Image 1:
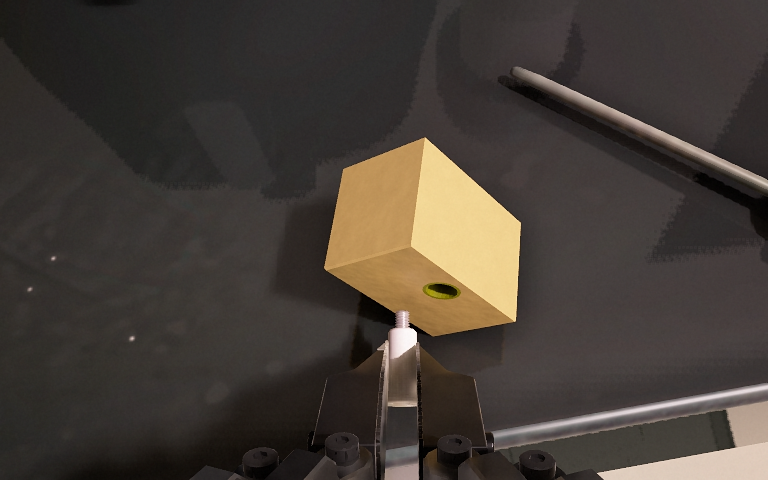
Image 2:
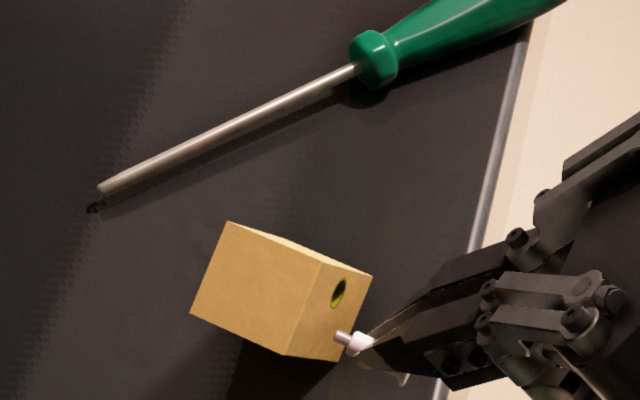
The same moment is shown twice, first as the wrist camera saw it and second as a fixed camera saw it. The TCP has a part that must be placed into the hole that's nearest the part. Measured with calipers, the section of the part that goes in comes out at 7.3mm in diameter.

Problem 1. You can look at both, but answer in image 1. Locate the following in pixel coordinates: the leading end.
(402, 310)
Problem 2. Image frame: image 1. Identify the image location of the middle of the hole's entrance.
(441, 291)
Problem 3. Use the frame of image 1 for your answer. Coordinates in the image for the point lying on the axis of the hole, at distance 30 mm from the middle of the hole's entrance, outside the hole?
(429, 408)
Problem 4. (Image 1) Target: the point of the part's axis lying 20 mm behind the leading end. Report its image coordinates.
(402, 390)
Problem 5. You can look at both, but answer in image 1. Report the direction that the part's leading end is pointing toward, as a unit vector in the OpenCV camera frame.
[0.01, -0.95, 0.32]
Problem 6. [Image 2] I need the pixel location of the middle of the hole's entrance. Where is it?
(338, 293)
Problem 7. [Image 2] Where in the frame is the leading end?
(334, 334)
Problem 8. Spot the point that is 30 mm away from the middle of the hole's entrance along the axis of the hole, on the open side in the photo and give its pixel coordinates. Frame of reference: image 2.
(432, 334)
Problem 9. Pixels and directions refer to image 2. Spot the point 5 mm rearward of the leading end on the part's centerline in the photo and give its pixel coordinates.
(350, 341)
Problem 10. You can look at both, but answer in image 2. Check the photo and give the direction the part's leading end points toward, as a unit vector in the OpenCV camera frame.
[-0.91, -0.40, 0.14]
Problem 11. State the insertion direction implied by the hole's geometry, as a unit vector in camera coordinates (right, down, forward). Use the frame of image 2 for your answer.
[-0.86, -0.36, 0.35]
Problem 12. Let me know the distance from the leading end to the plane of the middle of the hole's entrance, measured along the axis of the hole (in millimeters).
4.0 mm
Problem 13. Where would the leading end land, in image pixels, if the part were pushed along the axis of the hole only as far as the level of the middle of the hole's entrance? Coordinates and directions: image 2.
(322, 329)
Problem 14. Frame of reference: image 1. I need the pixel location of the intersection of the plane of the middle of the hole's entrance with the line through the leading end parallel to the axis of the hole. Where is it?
(404, 296)
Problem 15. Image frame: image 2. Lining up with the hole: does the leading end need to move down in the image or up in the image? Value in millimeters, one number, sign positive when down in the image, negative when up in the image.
-11.1
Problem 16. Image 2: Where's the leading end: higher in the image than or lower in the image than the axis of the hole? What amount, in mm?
lower, 11.1 mm
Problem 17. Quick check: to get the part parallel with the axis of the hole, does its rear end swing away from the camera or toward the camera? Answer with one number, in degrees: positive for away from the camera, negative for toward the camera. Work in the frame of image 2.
-13
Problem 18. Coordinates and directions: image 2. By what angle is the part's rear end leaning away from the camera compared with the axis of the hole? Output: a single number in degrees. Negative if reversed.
13
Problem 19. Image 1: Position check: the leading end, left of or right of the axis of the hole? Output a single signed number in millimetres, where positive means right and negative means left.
-9.3
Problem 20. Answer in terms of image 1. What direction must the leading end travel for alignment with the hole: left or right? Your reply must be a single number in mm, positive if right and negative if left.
9.3
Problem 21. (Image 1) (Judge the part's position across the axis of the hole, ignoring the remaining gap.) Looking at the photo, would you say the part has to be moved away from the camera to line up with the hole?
No
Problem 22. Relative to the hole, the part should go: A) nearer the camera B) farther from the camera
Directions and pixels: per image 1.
A
